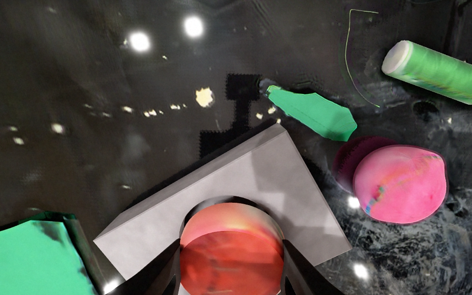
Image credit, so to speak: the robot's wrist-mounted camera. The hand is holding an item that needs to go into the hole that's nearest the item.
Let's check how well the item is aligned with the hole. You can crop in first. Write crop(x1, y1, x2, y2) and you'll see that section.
crop(110, 65, 340, 295)
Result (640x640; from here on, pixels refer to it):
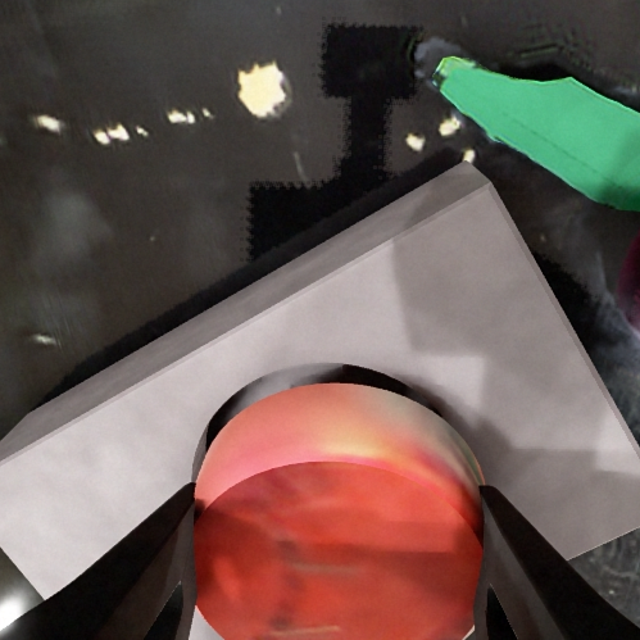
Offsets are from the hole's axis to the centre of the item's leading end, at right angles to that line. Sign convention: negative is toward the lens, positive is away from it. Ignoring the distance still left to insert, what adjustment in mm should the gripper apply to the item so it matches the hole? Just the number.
3.8
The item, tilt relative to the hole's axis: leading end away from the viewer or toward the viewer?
toward
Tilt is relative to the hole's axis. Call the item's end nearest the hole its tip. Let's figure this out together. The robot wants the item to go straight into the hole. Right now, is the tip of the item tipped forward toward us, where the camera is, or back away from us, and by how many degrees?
Forward toward us, 8 degrees.
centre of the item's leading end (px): (342, 495)
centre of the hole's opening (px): (329, 490)
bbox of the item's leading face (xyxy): [206, 378, 482, 594]
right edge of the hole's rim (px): (467, 502)
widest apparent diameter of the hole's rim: 277 px
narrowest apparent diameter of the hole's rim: 241 px
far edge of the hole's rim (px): (319, 604)
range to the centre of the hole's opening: 13.4 cm
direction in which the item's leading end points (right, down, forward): [0.05, -0.37, 0.93]
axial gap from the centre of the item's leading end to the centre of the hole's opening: 6.2 mm
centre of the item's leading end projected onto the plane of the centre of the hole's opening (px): (343, 474)
